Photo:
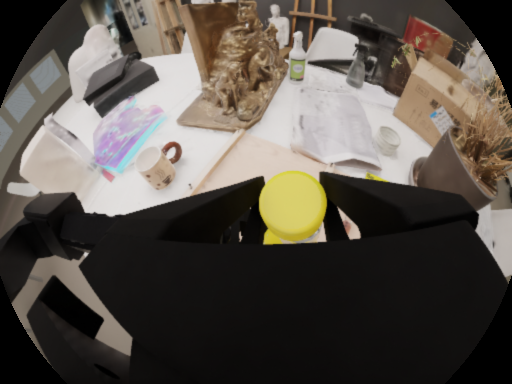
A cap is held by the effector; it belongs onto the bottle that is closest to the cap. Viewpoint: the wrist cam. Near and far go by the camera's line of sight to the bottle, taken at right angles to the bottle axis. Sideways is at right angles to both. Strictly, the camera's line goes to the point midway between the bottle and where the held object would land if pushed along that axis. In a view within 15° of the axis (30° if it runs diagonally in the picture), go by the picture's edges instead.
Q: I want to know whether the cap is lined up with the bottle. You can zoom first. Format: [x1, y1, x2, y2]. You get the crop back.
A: [200, 150, 330, 280]
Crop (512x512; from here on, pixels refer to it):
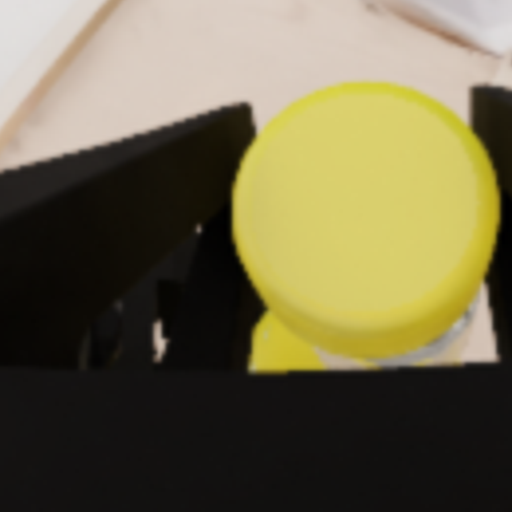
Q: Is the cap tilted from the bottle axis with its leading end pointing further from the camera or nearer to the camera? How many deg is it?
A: 9.9 degrees further
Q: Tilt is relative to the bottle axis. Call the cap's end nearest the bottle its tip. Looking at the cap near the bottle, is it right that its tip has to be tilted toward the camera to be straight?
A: Yes
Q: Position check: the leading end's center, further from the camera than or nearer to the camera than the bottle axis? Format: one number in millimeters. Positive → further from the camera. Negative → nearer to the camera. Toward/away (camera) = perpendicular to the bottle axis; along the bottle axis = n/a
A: -7.9
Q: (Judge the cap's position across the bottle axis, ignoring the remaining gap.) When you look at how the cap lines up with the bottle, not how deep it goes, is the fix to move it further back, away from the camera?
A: Yes
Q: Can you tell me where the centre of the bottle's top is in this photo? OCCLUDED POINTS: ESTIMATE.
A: (405, 276)
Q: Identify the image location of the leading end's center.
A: (369, 240)
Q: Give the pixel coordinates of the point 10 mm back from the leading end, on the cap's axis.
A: (366, 218)
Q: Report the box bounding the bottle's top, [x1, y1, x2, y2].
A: [330, 207, 477, 349]
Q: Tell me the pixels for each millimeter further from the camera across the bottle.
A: 5.6
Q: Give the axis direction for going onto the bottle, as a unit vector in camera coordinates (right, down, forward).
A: [0.07, 0.47, 0.88]
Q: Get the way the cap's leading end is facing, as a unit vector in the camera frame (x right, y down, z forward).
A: [0.23, 0.35, 0.91]
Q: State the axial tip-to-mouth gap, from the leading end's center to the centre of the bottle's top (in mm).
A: 27.3
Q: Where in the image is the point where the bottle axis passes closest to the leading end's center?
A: (437, 208)
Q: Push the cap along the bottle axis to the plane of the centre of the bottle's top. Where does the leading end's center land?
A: (350, 303)
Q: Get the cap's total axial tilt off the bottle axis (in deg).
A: 11.1
